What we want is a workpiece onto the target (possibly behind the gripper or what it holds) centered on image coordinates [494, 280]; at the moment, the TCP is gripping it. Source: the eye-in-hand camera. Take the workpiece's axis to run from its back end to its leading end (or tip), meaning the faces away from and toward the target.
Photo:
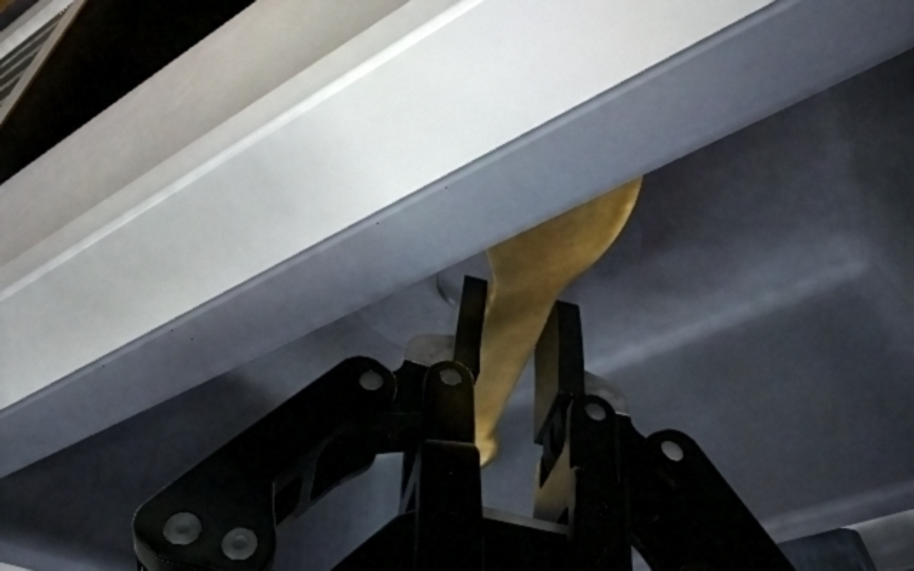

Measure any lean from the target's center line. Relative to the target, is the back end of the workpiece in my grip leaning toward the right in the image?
Yes

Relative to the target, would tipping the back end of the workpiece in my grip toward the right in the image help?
No

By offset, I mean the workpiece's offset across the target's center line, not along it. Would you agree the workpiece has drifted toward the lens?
No

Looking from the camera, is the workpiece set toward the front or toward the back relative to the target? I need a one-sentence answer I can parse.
It is set toward the back.

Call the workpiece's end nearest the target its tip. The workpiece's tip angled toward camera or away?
away

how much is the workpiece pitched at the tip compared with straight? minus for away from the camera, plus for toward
-2°

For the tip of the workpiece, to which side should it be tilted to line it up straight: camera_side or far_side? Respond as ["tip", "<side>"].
["tip", "camera_side"]
